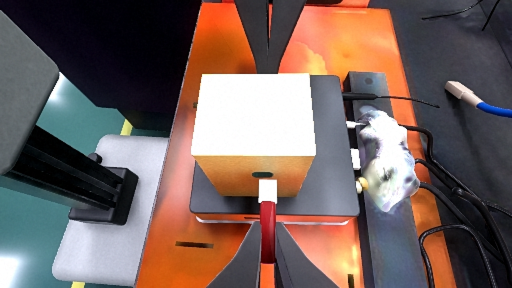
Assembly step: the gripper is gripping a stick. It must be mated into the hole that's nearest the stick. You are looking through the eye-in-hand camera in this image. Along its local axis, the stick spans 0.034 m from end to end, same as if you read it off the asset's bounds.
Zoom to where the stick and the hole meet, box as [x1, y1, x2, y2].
[200, 130, 310, 240]
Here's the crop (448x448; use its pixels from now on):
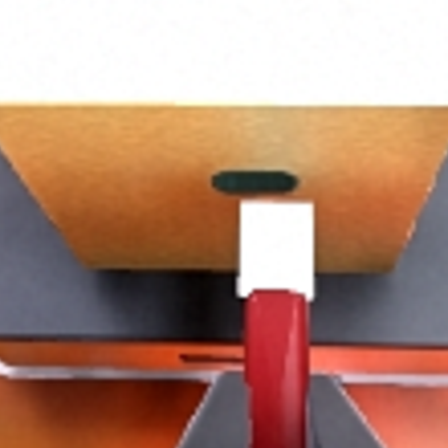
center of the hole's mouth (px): (254, 182)
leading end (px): (276, 204)
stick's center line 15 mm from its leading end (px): (276, 344)
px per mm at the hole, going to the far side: 2.8
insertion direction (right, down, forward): [0.02, -0.90, 0.43]
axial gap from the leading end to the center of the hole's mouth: 0.25 cm
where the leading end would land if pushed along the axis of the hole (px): (276, 183)
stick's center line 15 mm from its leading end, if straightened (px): (276, 343)
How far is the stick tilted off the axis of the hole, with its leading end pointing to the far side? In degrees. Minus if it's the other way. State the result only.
-4
